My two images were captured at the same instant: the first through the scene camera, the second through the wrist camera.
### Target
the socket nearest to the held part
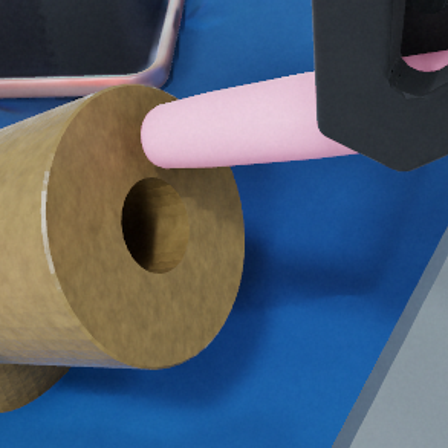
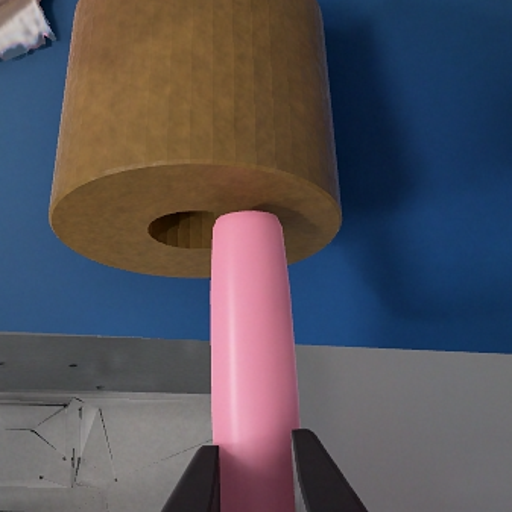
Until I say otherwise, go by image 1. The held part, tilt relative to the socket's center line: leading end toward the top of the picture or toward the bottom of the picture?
up

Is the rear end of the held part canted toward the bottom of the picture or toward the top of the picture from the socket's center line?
down

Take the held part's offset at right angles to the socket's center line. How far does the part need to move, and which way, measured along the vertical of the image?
16.1 mm toward the bottom

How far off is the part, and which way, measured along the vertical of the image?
16.1 mm toward the top

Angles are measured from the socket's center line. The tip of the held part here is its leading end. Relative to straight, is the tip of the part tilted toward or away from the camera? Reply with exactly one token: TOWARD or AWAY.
TOWARD

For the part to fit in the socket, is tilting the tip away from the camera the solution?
Yes
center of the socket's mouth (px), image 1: (156, 225)
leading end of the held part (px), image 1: (158, 137)
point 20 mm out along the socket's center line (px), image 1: (241, 211)
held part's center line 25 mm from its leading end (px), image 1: (280, 120)
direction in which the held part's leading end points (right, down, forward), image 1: [-0.70, -0.02, 0.71]
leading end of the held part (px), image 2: (246, 219)
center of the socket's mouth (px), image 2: (196, 231)
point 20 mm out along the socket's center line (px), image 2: (195, 336)
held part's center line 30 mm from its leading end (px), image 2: (255, 406)
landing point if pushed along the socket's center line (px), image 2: (246, 200)
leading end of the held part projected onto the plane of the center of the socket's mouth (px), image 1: (144, 141)

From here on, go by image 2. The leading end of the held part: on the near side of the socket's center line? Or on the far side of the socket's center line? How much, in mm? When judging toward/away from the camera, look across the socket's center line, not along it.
near side, 13.4 mm

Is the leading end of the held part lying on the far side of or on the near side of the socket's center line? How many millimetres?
near side, 13.4 mm
